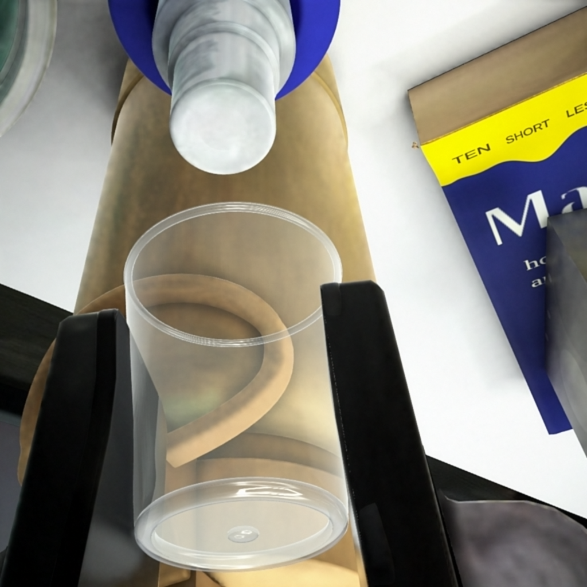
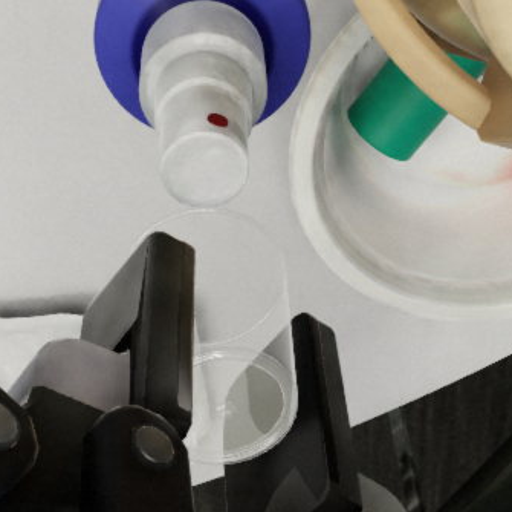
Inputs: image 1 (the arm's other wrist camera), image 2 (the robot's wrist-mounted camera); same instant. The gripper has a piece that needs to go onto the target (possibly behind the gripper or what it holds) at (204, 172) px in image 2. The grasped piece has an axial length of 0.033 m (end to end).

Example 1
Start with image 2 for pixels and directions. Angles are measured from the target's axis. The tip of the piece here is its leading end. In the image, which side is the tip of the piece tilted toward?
Left
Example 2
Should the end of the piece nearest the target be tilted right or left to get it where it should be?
right
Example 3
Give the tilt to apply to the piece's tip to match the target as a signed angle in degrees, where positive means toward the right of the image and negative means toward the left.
+4°
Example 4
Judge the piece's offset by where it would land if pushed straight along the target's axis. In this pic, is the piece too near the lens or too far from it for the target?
Too near
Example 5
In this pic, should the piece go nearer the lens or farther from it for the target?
Farther
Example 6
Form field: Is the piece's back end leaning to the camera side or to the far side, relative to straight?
The back end leans 6° to the camera side.
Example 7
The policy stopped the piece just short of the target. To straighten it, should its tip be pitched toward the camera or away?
Its tip should be pitched toward the camera.
